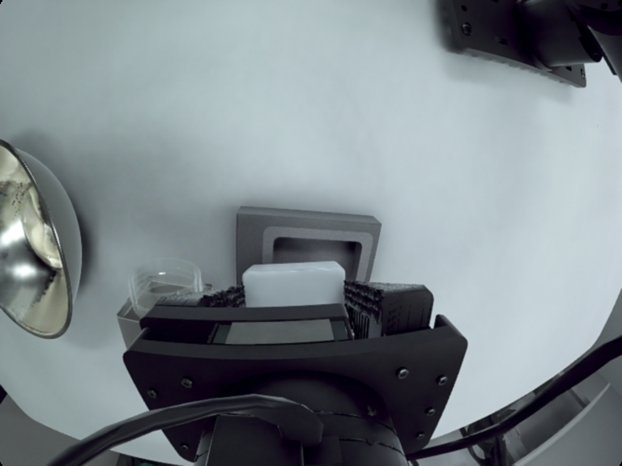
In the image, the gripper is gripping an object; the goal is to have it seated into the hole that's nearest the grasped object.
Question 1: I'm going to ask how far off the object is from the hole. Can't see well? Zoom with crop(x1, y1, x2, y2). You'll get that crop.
crop(190, 150, 450, 410)
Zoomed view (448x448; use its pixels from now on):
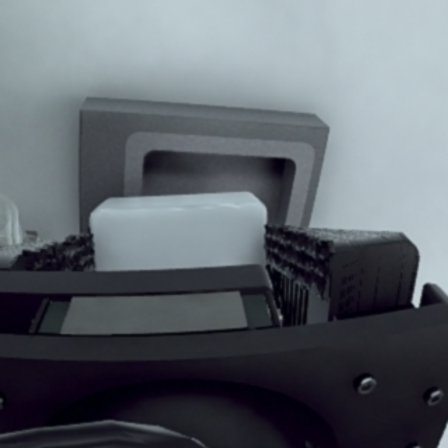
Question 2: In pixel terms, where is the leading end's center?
[182, 270]
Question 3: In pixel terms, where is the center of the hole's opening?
[214, 222]
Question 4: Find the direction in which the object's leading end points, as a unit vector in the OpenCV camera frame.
[-0.05, -0.02, 1.00]
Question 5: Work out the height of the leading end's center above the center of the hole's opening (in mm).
14.5
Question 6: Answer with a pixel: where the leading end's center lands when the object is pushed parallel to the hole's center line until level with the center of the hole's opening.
[180, 249]
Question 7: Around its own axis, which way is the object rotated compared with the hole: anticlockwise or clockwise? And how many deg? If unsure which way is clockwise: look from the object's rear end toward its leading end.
7° anticlockwise
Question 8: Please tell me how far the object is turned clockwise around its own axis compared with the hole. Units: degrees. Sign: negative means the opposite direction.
-7
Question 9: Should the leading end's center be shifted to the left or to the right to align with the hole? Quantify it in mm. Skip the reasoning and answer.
15.5 mm right
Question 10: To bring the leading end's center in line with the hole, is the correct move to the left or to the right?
Right
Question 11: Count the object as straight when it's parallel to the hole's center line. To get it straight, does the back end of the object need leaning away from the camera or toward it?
Away from the camera
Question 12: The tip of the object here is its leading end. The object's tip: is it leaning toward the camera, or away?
away
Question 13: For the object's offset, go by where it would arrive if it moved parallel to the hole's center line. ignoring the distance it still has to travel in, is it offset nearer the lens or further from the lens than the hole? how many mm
further from the lens, 10.4 mm
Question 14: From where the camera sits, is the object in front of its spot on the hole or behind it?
behind
